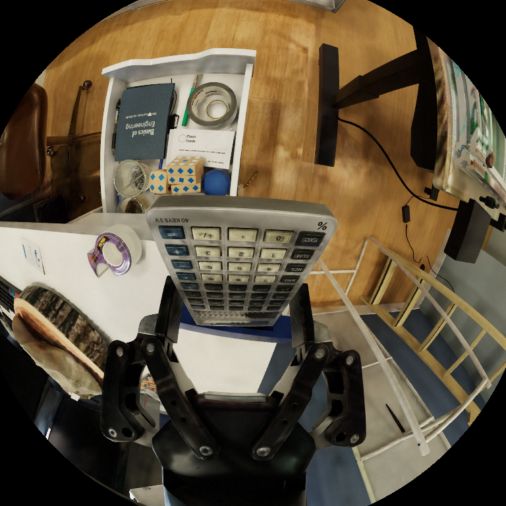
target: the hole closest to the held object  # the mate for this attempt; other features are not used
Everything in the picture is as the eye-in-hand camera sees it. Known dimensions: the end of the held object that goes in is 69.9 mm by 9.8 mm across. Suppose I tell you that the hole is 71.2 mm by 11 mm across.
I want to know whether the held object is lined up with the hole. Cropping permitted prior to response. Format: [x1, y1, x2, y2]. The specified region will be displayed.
[130, 120, 420, 410]
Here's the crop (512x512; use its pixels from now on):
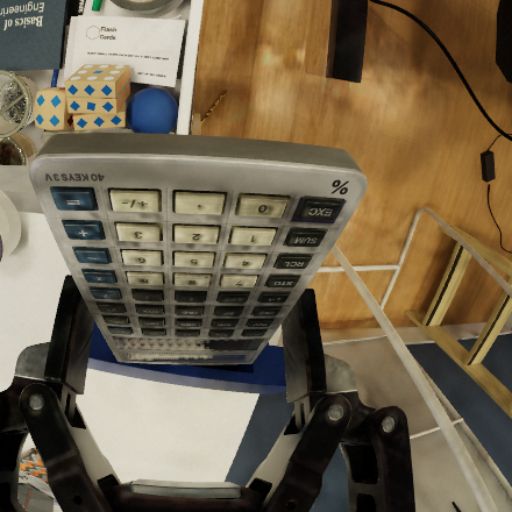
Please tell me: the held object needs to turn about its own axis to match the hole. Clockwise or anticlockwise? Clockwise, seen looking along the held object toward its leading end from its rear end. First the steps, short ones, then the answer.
Across its leading end, its midline runs from (118, 353) to (251, 355)
Matched to the hole, that would run from (119, 347) to (251, 362)
So it's rolled about 6° anticlockwise
So: clockwise
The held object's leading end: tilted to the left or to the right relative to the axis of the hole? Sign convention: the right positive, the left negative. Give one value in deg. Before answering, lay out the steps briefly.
Leading end at (185, 356)
50 mm back along its center line: (188, 320)
If it were straight, that would be at (208, 327)
The difference has a component of 20.2 px to the left
At about 2.54 px/mm, that's 20.2 / 2.54 = 8.0 mm
Its rear end leans asin(8.0 / 50) = 9° that way, so its leading end points to the right
So: 9
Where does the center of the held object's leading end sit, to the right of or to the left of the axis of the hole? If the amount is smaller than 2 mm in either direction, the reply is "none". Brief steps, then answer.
Leading end at (185, 356), hole at (191, 355)
Gap along the axis ≈ 5.5 mm
Pushed straight in, it lands at (183, 358)
Its miss has a component of 8.2 px to the left
Scale that way ≈ 1.84 px/mm
Offset = 8.2 / 1.84 = 4.5 mm
So: left
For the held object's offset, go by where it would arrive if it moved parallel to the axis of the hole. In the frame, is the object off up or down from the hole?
down
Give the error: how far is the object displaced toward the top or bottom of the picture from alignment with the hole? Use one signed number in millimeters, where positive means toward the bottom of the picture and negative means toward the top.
+2.0 mm
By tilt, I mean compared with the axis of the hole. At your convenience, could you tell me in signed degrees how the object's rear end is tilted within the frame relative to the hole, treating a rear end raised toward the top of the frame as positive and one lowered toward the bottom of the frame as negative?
+3°
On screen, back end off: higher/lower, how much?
Higher, 3°
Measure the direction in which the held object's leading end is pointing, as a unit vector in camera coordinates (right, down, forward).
[-0.11, 0.60, 0.80]
